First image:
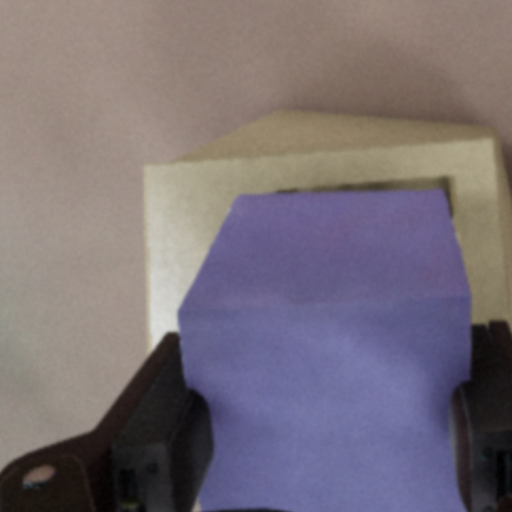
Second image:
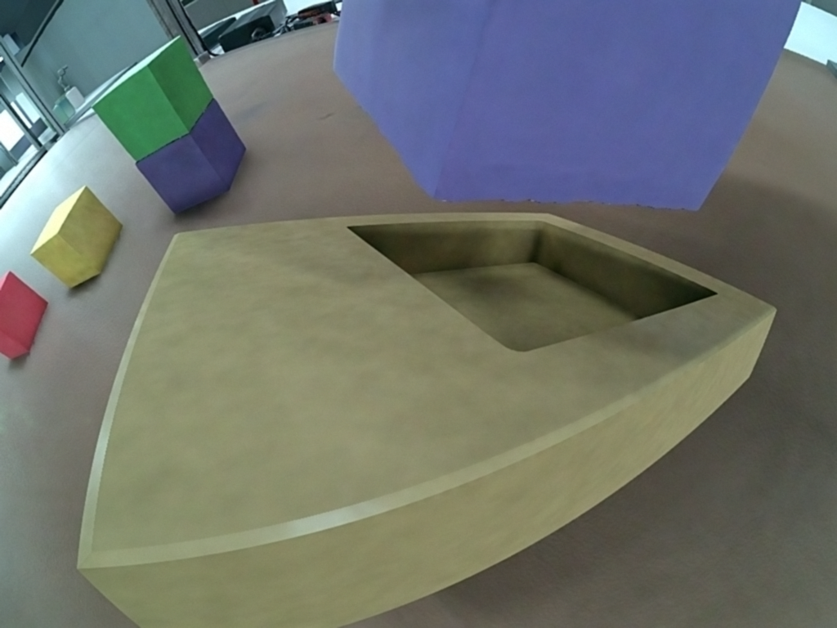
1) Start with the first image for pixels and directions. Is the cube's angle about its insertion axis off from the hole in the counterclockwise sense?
No.

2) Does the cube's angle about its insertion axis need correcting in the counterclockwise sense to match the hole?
Yes.

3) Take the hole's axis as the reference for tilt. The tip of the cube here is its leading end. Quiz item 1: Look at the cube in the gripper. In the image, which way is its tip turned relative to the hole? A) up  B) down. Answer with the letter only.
A

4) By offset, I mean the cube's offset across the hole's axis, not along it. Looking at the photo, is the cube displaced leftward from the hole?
Yes

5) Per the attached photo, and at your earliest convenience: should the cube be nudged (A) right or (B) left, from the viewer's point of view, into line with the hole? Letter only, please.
A

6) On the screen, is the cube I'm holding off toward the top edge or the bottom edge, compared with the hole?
top

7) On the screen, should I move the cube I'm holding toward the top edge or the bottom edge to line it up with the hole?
bottom

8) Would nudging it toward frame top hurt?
Yes
